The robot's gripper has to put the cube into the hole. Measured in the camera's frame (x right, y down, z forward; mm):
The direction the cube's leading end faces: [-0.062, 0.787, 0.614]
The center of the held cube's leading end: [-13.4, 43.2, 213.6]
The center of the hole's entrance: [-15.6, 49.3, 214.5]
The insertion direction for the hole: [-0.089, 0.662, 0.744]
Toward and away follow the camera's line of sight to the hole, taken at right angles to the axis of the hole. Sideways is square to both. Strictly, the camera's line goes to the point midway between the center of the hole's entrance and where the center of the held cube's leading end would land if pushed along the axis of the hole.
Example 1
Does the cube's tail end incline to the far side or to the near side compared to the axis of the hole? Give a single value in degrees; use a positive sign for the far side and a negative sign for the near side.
+10
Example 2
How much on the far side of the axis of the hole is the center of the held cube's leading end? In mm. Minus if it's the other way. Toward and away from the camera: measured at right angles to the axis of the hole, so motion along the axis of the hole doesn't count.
+4.0
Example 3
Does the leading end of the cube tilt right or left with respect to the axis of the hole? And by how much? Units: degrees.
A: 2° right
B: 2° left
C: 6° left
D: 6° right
A
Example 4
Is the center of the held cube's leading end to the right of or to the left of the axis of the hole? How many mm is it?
1.6 mm right
